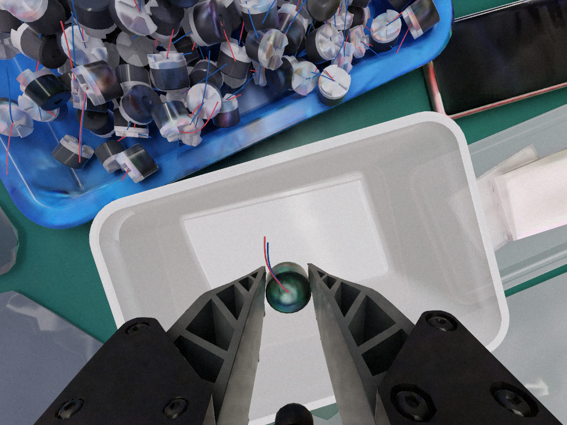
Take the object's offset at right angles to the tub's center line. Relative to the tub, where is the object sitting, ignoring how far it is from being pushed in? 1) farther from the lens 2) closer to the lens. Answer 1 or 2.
2
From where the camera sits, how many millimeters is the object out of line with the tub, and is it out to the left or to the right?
8.8 mm, to the left
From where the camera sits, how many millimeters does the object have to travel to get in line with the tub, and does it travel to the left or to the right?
8.8 mm, to the right
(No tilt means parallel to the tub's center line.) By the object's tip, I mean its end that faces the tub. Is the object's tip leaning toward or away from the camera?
It's leaning toward the camera.
